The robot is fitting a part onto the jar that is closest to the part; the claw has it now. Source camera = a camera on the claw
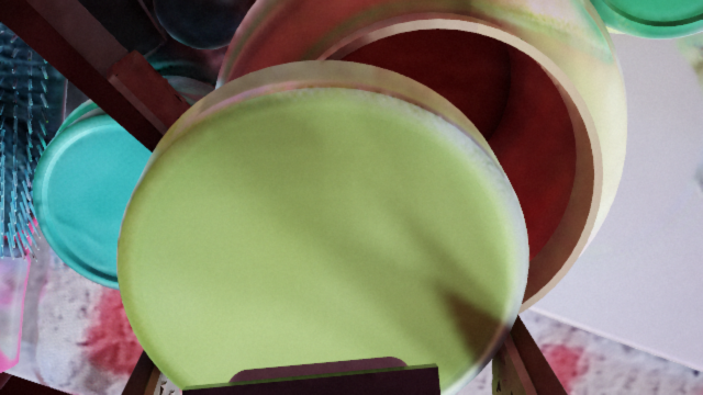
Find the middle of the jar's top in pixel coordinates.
(432, 191)
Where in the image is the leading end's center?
(324, 245)
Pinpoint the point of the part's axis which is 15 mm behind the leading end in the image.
(325, 281)
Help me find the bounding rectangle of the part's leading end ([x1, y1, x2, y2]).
[132, 60, 511, 392]
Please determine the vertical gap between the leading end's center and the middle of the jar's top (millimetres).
10 mm
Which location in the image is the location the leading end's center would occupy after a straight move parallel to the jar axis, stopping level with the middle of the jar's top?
(326, 227)
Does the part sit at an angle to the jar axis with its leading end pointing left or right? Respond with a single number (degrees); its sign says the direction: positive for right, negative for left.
-2.8
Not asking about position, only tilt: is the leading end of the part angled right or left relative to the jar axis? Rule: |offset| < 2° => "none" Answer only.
Left
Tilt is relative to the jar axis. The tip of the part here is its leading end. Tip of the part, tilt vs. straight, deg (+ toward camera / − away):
5.9°
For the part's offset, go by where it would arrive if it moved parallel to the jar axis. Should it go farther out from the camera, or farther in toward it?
Farther in toward the camera, 7 mm.
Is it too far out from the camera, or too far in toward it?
Too far out from the camera, 7 mm.
